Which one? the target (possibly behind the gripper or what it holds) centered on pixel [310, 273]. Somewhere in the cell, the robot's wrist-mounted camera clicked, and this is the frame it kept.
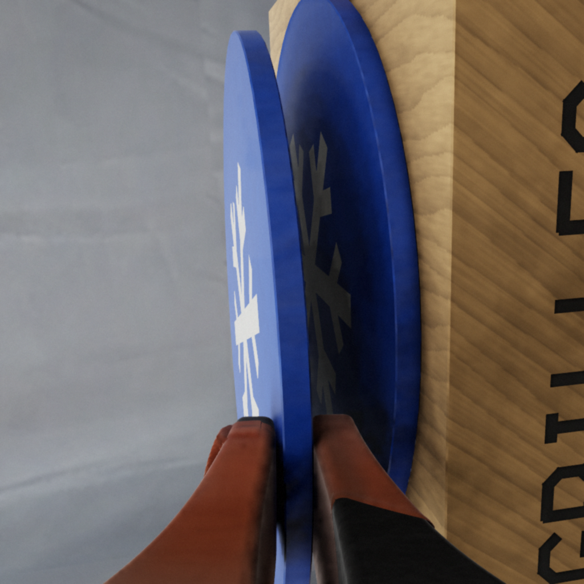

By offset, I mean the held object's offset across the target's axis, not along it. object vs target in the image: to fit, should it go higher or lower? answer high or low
high
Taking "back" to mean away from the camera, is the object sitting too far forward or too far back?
too far forward
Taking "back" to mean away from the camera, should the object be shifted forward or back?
back
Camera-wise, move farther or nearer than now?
Farther
